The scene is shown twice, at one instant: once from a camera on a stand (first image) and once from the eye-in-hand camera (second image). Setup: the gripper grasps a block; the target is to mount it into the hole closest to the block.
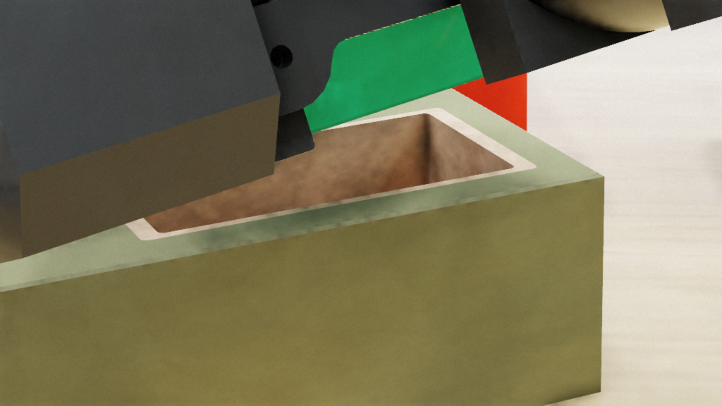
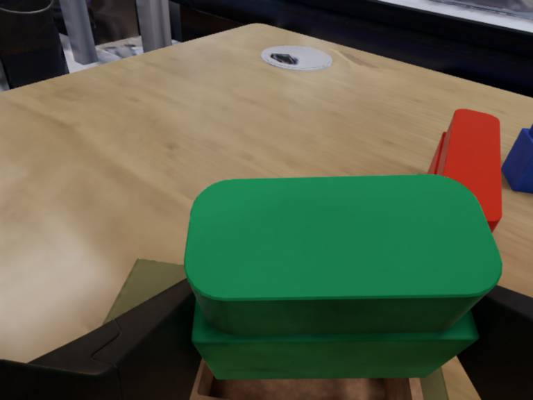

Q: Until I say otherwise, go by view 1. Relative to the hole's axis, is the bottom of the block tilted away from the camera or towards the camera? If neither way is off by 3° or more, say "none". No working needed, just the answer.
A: away
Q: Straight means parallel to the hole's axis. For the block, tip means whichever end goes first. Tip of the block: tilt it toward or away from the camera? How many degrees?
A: Toward, 16°
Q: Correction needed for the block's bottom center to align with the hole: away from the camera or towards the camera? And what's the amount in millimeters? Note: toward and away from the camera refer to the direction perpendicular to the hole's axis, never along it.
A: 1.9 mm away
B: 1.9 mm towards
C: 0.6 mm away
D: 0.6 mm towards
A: B
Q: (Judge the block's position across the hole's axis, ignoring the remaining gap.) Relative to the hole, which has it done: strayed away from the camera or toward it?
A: away
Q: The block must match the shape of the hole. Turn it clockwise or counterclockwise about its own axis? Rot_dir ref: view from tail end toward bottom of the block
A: clockwise
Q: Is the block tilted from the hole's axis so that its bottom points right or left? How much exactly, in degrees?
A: left, 3°
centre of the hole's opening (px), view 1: (303, 168)
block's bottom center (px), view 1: (301, 80)
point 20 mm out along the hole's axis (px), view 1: (299, 63)
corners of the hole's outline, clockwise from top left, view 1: (94, 169), (427, 112), (516, 167), (159, 233)
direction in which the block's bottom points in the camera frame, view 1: [-0.03, 0.80, 0.59]
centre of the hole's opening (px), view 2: (307, 356)
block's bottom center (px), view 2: (316, 325)
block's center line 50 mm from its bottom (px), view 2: (332, 250)
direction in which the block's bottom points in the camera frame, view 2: [0.04, 0.59, 0.81]
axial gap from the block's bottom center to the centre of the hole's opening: 16.2 mm
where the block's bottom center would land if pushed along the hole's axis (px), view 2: (310, 352)
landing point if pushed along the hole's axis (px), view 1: (304, 165)
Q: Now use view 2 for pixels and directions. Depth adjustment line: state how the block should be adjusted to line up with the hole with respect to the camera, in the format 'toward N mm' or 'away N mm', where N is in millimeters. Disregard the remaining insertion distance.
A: toward 1.8 mm
